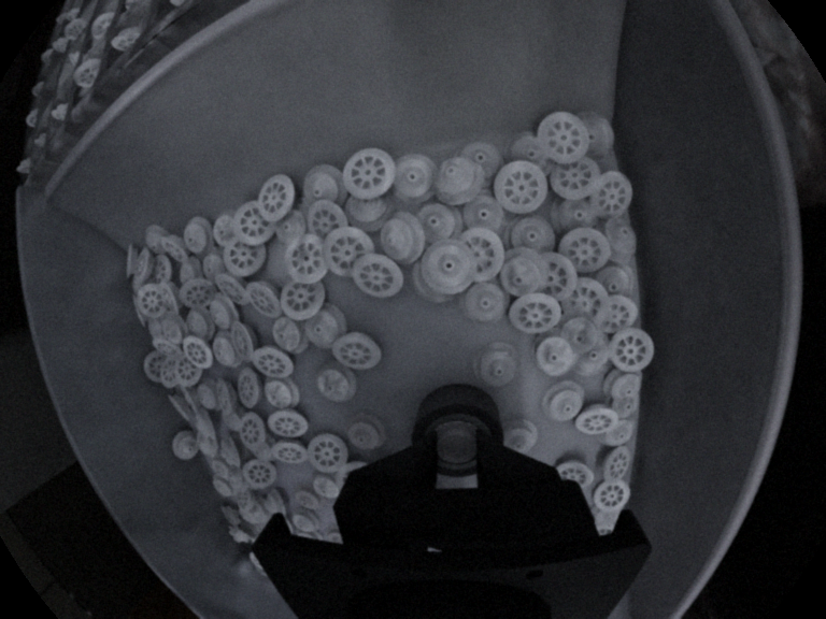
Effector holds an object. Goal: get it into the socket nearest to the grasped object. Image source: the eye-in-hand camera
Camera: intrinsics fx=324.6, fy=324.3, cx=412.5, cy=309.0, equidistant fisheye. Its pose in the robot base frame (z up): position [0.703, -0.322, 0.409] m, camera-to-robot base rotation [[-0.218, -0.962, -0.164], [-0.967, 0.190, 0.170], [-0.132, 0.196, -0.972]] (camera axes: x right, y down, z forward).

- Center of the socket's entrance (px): (457, 443)
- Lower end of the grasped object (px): (457, 440)
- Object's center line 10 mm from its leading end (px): (456, 453)
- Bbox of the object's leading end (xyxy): [430, 419, 483, 458]
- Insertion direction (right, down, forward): [0.13, -0.20, 0.97]
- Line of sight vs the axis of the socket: 35°
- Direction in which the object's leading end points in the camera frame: [0.12, -0.32, 0.94]
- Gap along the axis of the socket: 7.0 mm
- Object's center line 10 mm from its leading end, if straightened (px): (456, 451)
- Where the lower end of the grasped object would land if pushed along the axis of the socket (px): (457, 433)
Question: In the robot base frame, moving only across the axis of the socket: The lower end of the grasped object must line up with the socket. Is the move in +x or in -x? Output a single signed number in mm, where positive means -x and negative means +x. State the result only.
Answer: 6.8
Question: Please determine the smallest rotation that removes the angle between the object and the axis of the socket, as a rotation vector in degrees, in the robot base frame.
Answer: [1, 7, 0]
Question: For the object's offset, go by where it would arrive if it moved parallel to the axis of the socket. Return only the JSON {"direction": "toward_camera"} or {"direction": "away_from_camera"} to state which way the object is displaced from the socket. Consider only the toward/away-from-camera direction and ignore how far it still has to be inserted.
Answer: {"direction": "toward_camera"}
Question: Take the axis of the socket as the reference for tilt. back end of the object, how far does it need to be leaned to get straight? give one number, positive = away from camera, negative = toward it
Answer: -8°
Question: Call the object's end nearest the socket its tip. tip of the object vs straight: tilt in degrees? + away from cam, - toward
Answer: -8°
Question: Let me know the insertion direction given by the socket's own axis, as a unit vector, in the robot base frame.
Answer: [0.00, 0.00, -1.00]
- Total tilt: 8°
